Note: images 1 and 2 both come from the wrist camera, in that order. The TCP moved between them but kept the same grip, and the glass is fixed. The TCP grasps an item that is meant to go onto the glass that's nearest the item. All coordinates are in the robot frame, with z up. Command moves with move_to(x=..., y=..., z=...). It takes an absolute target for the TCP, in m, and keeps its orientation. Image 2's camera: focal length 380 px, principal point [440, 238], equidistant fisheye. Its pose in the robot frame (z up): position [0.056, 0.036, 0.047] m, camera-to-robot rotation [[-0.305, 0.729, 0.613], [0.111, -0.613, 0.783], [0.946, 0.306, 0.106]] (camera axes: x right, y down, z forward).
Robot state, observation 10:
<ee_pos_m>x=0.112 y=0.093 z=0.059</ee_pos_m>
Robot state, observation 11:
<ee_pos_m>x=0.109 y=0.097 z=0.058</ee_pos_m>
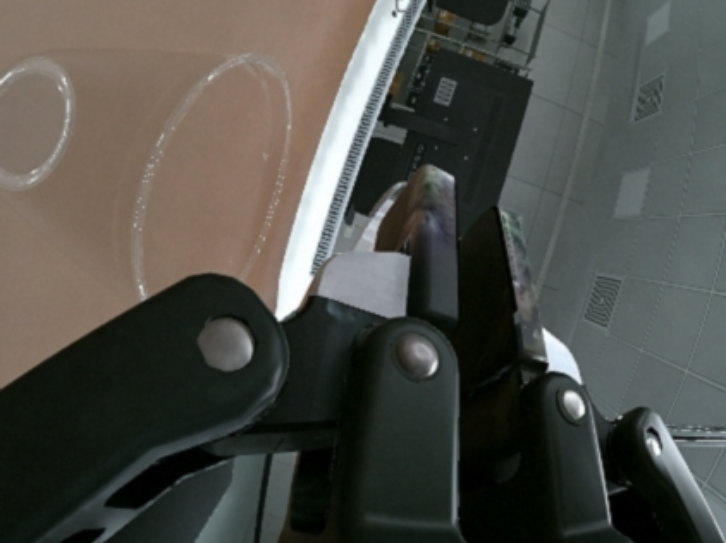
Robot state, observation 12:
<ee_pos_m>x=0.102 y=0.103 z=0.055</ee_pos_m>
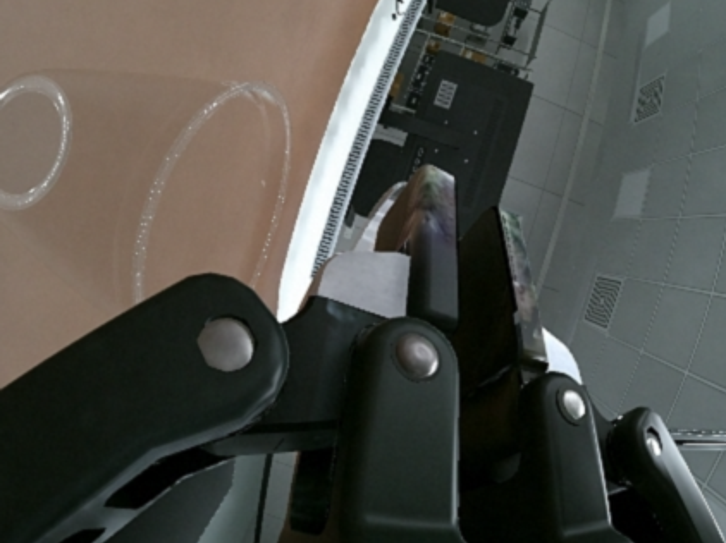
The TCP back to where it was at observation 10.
move_to(x=0.112, y=0.093, z=0.059)
